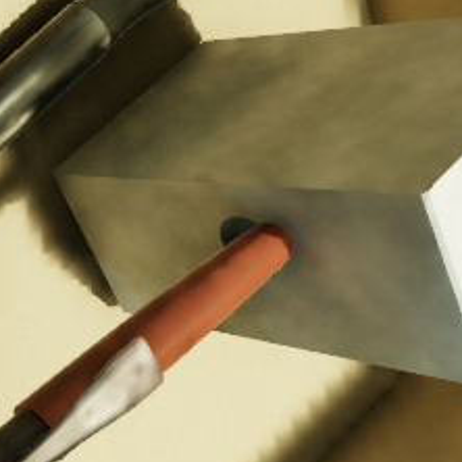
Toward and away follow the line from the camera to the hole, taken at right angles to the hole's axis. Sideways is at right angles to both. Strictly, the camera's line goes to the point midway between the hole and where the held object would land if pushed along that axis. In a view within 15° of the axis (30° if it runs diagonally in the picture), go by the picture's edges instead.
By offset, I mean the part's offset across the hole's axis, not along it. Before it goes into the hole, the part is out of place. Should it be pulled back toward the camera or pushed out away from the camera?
Pushed out
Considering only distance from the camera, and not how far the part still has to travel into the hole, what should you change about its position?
Move it farther from the camera
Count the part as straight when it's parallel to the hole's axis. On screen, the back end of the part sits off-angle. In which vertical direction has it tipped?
Up
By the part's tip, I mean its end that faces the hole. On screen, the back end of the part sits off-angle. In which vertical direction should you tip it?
Down
